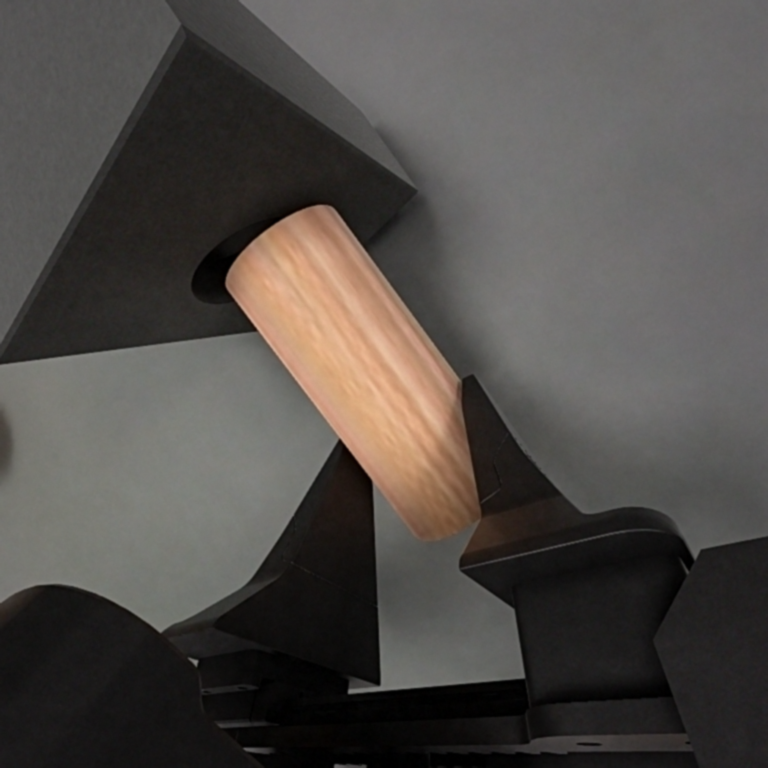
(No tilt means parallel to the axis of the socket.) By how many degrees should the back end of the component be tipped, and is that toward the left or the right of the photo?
3°, toward the left.
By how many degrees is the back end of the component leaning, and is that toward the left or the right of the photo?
3°, toward the right.
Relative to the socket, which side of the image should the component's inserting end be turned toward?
Right
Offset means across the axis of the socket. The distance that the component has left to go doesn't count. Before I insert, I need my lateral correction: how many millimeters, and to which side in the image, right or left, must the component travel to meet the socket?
10.3 mm, left
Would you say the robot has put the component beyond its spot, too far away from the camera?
No
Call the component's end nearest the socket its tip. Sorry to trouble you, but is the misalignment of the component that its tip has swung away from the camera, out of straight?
No
